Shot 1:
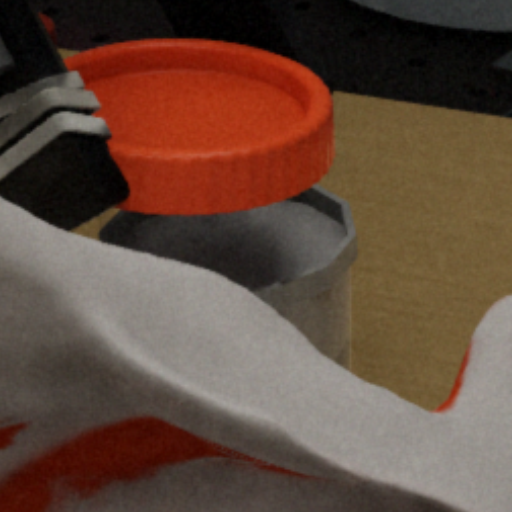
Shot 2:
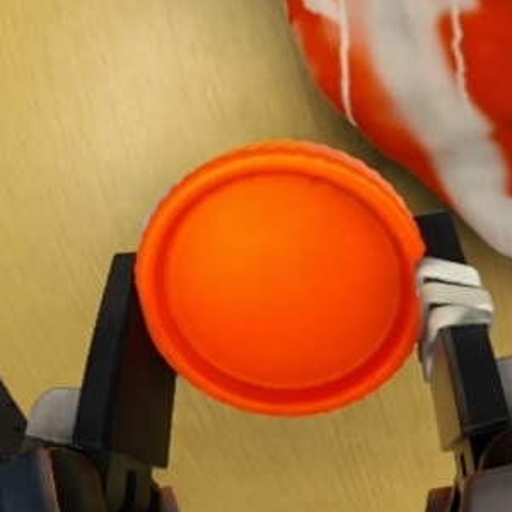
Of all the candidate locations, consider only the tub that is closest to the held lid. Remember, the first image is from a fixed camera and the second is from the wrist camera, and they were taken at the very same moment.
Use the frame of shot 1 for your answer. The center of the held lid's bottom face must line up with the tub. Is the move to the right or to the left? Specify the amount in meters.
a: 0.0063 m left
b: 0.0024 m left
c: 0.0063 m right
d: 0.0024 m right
c

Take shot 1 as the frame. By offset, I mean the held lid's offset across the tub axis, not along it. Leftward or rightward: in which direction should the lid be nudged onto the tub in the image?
Rightward

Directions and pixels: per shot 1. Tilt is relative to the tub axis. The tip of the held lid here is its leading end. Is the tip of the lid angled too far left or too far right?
Too far left

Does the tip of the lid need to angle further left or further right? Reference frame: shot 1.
Further right

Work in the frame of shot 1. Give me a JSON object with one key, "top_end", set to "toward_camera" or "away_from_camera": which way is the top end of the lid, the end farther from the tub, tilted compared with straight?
{"top_end": "away_from_camera"}

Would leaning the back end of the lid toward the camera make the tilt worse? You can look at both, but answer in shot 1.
No

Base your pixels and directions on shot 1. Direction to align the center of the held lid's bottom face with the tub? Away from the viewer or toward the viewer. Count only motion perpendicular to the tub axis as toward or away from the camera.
away

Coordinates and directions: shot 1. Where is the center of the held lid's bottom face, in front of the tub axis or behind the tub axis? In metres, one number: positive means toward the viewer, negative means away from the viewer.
0.0129
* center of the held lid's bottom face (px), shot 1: [180, 150]
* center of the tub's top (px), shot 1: [226, 232]
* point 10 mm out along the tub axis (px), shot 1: [220, 182]
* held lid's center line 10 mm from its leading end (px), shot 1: [181, 95]
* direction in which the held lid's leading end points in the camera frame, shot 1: [-0.02, 0.90, 0.43]
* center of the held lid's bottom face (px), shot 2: [283, 279]
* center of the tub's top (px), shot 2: [228, 261]
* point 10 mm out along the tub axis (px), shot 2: [223, 278]
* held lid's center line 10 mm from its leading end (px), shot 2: [277, 301]
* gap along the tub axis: 0.0234 m
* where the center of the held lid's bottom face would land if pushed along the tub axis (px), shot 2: [282, 238]
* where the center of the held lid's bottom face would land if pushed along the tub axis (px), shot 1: [193, 271]
